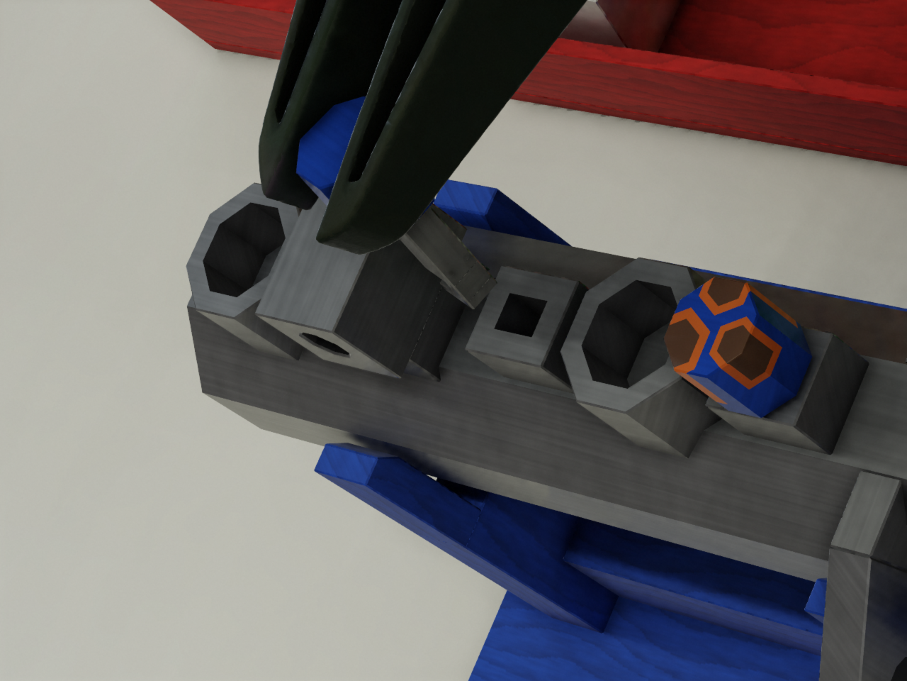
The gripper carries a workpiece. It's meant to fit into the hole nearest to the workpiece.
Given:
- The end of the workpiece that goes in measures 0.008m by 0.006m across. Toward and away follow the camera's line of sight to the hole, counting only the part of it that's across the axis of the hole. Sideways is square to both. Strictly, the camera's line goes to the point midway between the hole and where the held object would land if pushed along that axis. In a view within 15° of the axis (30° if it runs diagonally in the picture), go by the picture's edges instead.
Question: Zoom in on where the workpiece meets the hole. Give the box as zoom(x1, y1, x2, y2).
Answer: zoom(370, 150, 650, 430)
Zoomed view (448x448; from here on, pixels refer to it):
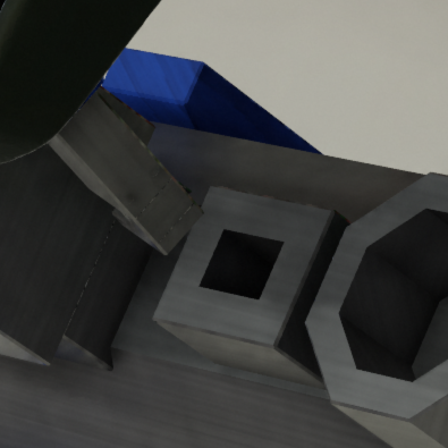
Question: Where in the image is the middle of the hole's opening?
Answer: [241, 264]
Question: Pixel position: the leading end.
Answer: [163, 219]
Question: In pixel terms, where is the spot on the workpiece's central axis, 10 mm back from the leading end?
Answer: [116, 166]
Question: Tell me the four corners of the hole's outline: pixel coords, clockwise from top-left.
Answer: [223, 228], [284, 241], [259, 300], [198, 286]
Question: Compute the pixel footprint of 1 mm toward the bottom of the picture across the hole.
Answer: 9.6
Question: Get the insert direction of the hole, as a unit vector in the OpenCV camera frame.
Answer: [0.59, 0.41, 0.70]
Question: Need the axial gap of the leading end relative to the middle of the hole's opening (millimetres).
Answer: 15 mm
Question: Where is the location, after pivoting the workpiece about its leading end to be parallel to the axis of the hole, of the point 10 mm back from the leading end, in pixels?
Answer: [105, 177]
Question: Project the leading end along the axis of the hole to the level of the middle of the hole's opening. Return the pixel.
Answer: [250, 282]
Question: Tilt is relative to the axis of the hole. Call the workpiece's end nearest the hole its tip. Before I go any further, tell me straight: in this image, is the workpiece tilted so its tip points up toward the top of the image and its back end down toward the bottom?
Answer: No
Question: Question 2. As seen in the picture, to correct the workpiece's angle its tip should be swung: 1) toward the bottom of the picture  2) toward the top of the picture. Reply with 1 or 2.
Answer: 2
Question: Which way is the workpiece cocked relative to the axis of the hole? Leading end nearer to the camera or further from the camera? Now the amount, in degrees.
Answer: Further, 1°
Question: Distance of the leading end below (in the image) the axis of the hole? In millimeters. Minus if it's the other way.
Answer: 1
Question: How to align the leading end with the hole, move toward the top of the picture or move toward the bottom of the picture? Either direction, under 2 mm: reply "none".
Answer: none
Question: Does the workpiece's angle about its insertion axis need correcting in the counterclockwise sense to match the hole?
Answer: Yes.
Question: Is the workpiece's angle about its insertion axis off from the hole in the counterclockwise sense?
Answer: No.
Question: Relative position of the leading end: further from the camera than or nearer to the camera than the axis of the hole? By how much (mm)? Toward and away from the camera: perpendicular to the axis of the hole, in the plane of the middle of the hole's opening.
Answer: Nearer, 3 mm
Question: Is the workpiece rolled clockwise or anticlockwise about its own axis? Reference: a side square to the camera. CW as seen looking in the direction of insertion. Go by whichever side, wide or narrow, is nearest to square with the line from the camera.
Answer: Anticlockwise
